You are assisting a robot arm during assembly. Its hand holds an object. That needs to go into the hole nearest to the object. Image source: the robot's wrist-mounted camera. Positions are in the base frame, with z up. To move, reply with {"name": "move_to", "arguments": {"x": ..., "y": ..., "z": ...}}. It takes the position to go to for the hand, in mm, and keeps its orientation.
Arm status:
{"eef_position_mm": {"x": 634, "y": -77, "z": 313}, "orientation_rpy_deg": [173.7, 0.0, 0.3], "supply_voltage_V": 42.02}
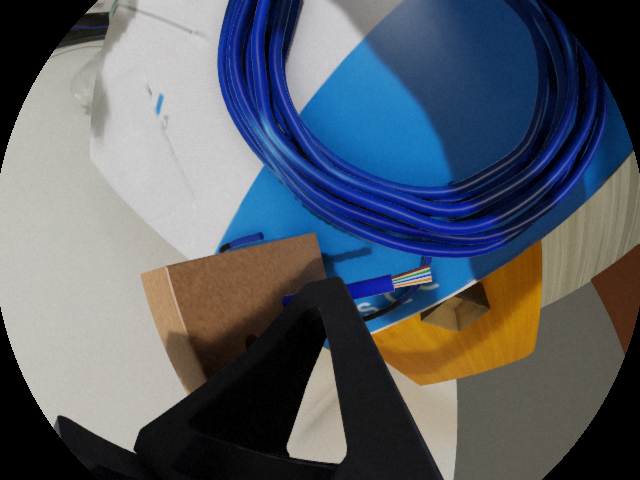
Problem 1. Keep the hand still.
{"name": "move_to", "arguments": {"x": 634, "y": -77, "z": 313}}
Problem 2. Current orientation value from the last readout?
[173.7, 0.0, 0.3]
